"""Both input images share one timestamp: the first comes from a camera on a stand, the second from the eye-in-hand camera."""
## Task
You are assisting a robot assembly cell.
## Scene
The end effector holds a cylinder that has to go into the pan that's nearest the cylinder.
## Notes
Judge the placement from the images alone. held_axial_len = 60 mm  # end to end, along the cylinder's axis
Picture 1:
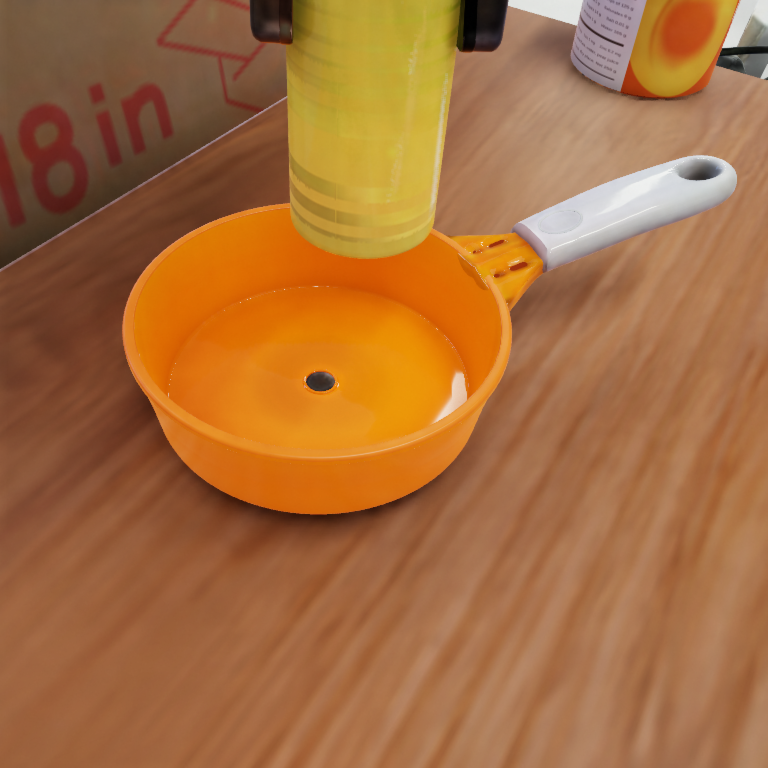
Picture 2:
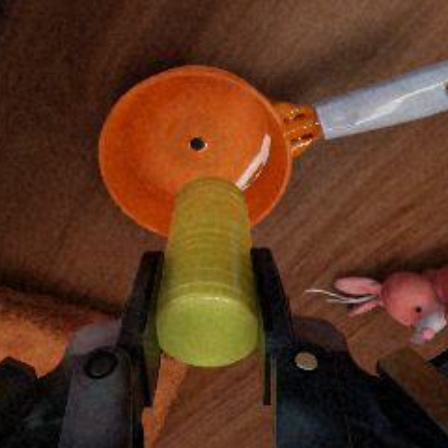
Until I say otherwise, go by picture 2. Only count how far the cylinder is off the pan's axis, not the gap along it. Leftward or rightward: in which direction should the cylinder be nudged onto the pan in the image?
Leftward
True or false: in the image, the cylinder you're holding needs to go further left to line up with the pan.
True
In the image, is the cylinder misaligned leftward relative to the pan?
No
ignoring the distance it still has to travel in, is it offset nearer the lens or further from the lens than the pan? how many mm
further from the lens, 3.3 mm
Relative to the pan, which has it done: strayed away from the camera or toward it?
away
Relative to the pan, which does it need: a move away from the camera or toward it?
toward
